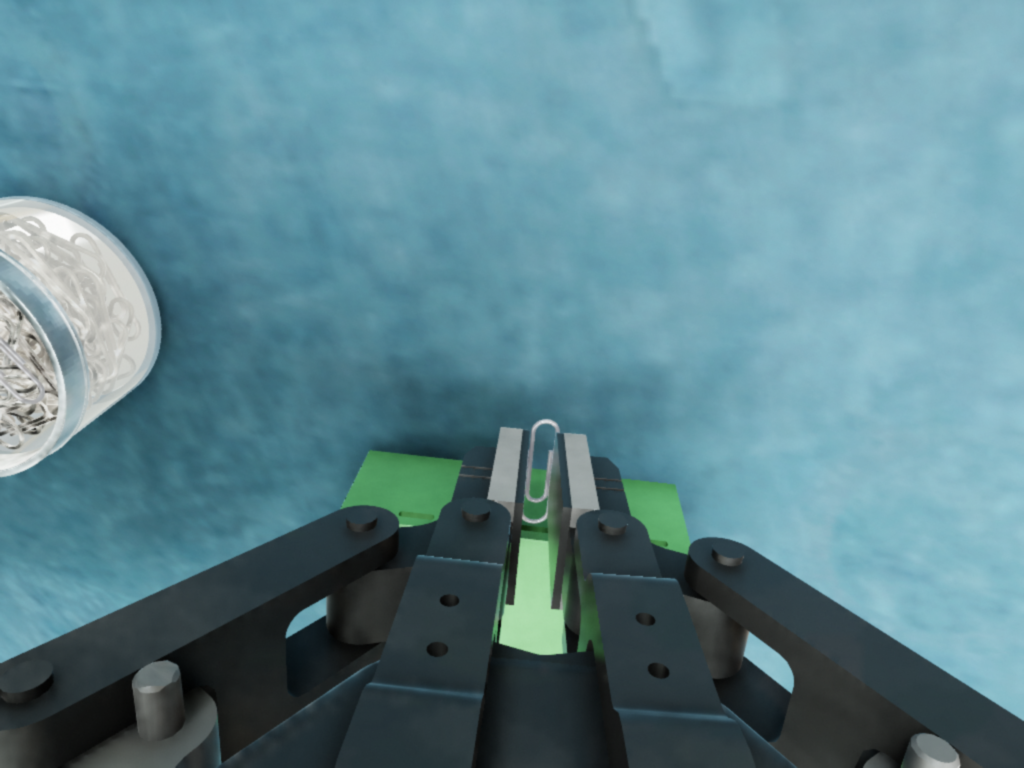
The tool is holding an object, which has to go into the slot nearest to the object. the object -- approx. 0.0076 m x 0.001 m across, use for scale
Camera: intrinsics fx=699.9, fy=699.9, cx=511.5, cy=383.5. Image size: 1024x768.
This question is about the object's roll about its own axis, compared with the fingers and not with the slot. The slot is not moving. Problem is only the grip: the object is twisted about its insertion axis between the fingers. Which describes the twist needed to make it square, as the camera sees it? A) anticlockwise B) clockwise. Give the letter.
B

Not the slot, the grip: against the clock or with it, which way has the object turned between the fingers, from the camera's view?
against

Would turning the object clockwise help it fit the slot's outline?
Yes.

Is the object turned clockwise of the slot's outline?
No.

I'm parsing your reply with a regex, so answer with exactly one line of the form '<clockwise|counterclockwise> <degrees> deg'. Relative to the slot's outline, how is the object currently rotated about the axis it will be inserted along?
counterclockwise 8 deg
